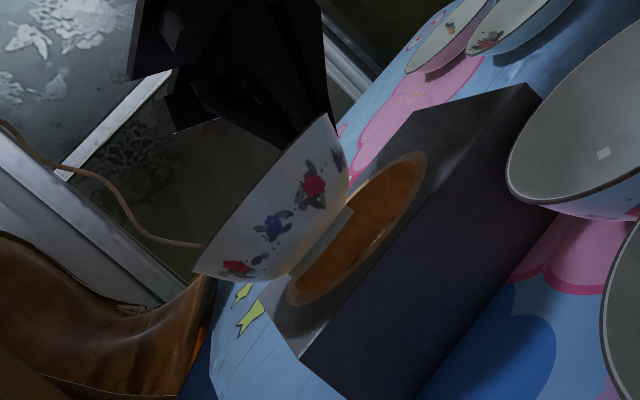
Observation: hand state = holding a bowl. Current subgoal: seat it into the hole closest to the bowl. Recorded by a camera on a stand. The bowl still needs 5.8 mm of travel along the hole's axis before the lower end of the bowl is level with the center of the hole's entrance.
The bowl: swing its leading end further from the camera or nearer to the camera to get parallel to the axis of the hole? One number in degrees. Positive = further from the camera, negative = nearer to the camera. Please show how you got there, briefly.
If it were straight, the bowl would be seen about 75° from end-on
It's seen about 86° from end-on
Its back end leans 86 - 75 = 11° further from the camera, so its leading end points nearer to the camera
So: +11

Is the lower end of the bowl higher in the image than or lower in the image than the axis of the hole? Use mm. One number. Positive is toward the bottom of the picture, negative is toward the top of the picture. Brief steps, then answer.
Leading end at (324, 245), hole at (353, 225)
Gap along the axis ≈ 5.8 mm
Pushed straight in, it lands at (334, 254)
Its miss has a component of 34.2 px toward the bottom of the picture
Scale that way ≈ 2.23 px/mm
Offset = 34.2 / 2.23 = 15.3 mm
So: +15.3

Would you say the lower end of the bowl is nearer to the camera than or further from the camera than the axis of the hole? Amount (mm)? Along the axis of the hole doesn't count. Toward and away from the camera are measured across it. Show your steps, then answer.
Leading end at (324, 245), hole at (353, 225)
Gap along the axis ≈ 5.8 mm
Pushed straight in, it lands at (334, 254)
Its miss has a component of 3.9 px nearer to the camera
Scale that way ≈ 0.61 px/mm
Offset = 3.9 / 0.61 = 6.4 mm
So: nearer, 6.4 mm

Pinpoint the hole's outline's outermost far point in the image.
(336, 213)

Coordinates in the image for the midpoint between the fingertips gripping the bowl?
(332, 170)

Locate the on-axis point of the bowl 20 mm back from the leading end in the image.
(289, 216)

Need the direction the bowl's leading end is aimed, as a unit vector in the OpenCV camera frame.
[0.77, 0.64, 0.01]

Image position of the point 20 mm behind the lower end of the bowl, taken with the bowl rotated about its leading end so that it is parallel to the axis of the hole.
(290, 216)
